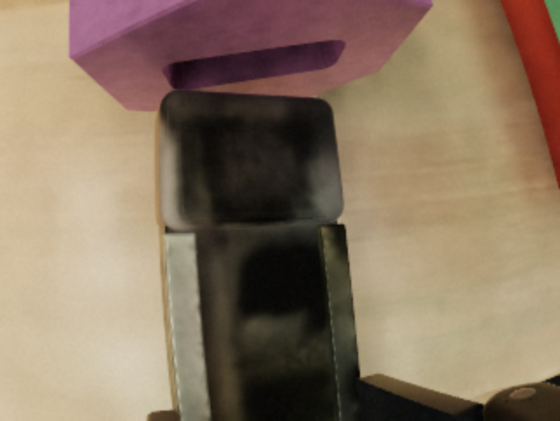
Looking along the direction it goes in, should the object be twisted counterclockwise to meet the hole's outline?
Yes.

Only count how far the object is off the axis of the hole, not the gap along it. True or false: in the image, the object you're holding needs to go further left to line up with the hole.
False

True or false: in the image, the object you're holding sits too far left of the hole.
True

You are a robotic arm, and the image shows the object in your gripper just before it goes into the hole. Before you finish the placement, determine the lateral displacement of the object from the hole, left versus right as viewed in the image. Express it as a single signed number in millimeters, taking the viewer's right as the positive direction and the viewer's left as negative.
-3.9 mm

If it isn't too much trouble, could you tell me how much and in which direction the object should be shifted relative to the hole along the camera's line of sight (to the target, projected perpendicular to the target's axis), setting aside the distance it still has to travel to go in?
4.0 mm away from the camera

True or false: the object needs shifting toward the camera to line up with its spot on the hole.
False

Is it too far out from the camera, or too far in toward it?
Too far in toward the camera, 4.0 mm.

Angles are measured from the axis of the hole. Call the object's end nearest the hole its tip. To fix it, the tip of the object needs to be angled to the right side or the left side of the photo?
It needs to be angled to the left side.

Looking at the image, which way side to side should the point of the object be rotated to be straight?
Left

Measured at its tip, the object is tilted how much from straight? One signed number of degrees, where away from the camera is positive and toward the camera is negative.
+6°
